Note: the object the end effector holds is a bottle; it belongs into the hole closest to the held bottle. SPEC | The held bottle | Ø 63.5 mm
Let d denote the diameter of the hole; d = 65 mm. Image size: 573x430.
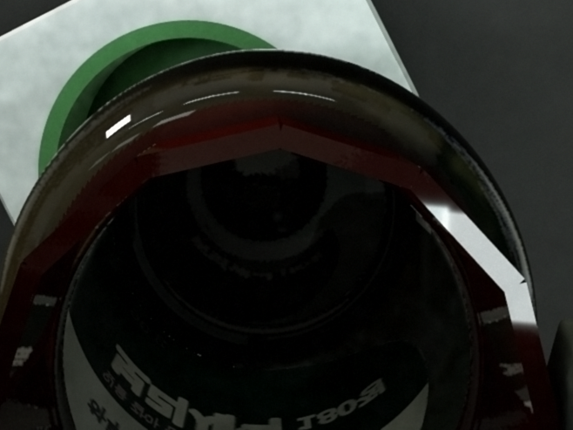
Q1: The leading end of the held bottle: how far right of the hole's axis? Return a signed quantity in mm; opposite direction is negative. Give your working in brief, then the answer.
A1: Leading end at (265, 202), hole at (189, 172)
Gap along the axis ≈ 14.6 mm
Pushed straight in, it lands at (267, 186)
Its miss has a component of 78.5 px right
Scale that way ≈ 4.13 px/mm
Offset = 78.5 / 4.13 = 19.0 mm
=> 19.0

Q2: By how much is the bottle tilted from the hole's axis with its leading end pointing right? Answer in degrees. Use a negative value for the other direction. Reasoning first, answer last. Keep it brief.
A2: Leading end at (265, 202)
50 mm back along its center line: (265, 252)
If it were straight, that would be at (253, 282)
The difference has a component of 12.7 px right
At about 6.21 px/mm, that's 12.7 / 6.21 = 2.0 mm
Its tail end leans asin(2.0 / 50) = 2° that way, so its leading end points left
=> -2

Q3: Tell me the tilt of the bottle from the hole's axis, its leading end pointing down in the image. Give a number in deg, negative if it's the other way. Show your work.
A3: Leading end at (265, 202)
50 mm back along its center line: (265, 252)
If it were straight, that would be at (253, 282)
The difference has a component of 30.2 px up in the image
At about 6.18 px/mm, that's 30.2 / 6.18 = 4.9 mm
Its tail end leans asin(4.9 / 50) = 6° that way, so its leading end points down in the image
=> 6

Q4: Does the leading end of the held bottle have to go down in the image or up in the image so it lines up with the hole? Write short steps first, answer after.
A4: Leading end at (265, 202), hole at (189, 172)
Gap along the axis ≈ 14.6 mm
Pushed straight in, it lands at (267, 186)
Its miss has a component of 14.1 px down in the image
Scale that way ≈ 4.12 px/mm
Offset = 14.1 / 4.12 = 3.4 mm
=> up
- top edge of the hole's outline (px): (188, 37)
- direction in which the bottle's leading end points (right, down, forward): [-0.02, 0.08, 1.00]
